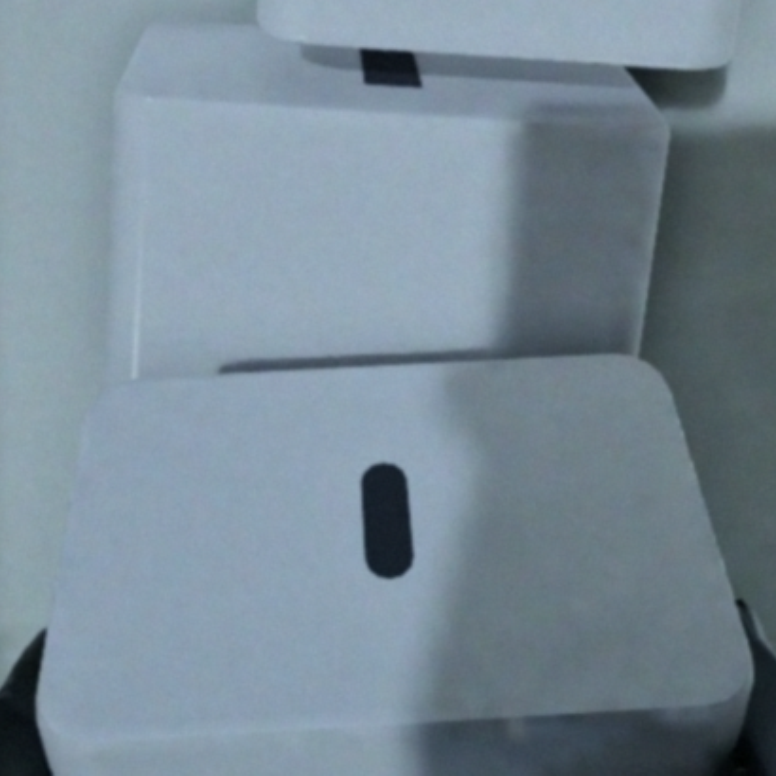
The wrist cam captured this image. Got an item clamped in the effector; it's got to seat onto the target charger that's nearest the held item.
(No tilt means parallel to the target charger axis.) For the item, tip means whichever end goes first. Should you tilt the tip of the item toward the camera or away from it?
away
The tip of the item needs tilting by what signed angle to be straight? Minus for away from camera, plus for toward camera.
-18°
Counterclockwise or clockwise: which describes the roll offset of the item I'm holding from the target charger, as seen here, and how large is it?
Counterclockwise, 7°.
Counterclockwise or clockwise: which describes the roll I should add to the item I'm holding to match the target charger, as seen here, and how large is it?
Clockwise, 7°.
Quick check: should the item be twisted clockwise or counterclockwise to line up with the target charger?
clockwise
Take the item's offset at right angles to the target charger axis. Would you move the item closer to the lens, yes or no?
Yes
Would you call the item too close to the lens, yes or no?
No
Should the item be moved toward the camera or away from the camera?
toward the camera
